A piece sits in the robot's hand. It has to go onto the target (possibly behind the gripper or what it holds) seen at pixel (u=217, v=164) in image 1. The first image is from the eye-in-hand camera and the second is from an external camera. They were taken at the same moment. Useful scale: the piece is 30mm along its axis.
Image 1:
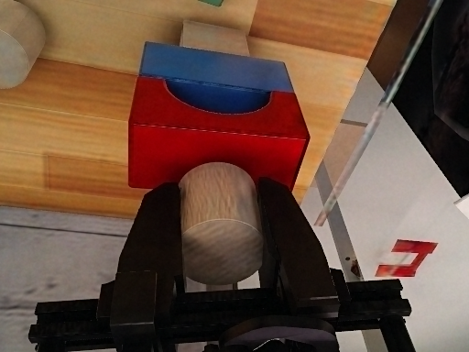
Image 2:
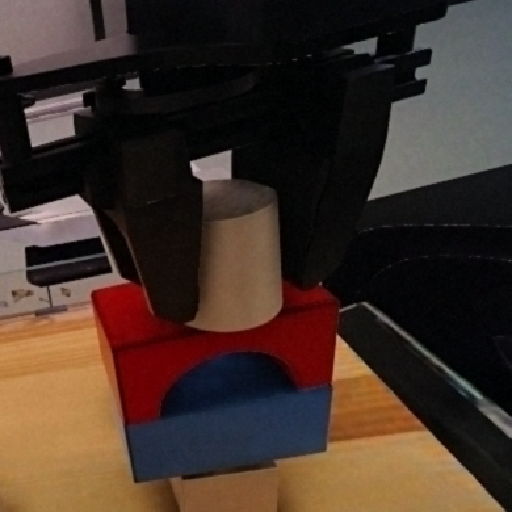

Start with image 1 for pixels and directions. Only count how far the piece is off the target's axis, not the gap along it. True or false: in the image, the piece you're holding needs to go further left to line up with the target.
False

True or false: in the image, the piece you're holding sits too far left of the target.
True

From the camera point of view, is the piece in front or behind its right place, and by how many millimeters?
Behind, 10.2 mm

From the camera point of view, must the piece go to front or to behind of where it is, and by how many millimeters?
To front, 10.2 mm

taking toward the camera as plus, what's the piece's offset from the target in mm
-10.2 mm

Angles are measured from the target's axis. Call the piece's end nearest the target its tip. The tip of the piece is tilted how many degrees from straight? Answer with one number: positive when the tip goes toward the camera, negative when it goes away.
-5°

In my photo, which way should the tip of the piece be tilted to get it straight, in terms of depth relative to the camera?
Toward the camera

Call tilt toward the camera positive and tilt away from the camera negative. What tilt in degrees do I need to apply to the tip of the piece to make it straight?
+5°
